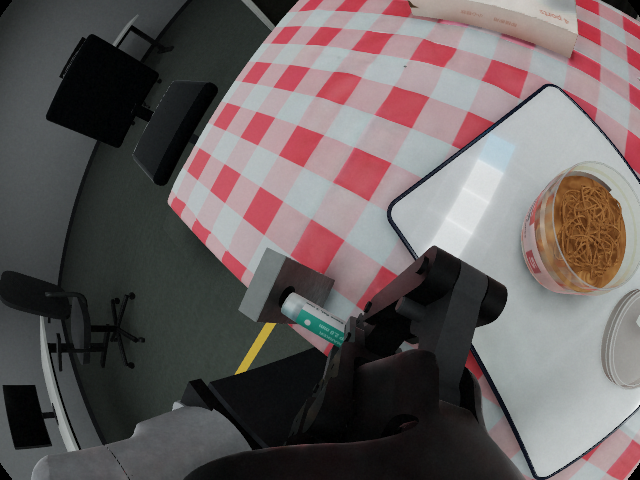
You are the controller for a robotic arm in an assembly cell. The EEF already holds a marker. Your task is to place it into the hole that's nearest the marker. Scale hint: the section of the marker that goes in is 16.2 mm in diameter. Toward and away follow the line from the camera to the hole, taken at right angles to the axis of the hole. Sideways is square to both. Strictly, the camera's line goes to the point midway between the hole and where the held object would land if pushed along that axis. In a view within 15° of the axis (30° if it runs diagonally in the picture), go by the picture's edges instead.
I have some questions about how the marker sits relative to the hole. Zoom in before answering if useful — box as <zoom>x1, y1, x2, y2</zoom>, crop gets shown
<zoom>230, 240, 350, 360</zoom>
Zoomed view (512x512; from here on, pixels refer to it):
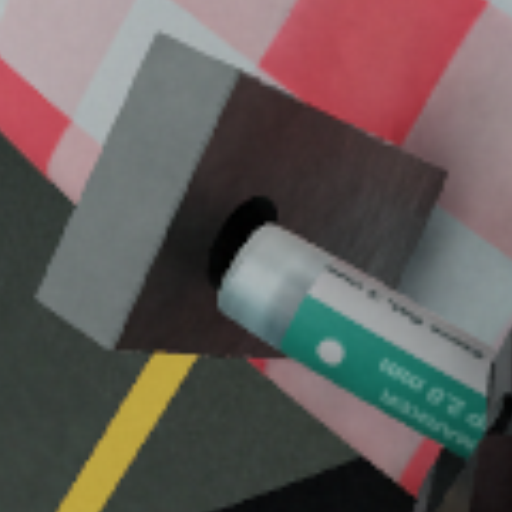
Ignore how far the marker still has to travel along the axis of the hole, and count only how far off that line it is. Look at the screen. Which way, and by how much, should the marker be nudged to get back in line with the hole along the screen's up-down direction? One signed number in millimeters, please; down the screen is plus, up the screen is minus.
-2.7 mm
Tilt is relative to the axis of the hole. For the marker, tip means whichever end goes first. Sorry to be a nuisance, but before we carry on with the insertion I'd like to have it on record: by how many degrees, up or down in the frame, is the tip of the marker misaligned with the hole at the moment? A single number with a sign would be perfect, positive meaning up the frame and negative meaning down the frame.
+2°
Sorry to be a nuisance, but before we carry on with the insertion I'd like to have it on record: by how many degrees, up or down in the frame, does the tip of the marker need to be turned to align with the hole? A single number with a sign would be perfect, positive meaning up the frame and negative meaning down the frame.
-2°
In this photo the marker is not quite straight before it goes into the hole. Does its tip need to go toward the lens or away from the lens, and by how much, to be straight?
Away from the lens, 18°
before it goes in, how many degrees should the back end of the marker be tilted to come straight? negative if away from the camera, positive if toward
+18°
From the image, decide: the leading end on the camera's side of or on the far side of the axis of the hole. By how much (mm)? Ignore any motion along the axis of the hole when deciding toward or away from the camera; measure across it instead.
7.6 mm to the camera's side
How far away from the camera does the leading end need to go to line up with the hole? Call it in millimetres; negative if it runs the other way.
7.6
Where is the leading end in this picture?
[240, 263]
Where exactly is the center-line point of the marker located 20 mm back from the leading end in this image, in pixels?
[355, 332]
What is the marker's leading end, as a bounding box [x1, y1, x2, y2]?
[212, 220, 268, 306]
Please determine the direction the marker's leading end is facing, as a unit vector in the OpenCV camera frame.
[-0.86, -0.46, 0.21]
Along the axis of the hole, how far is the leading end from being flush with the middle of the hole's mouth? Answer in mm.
5.6 mm
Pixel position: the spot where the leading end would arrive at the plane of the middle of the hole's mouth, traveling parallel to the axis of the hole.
[213, 248]
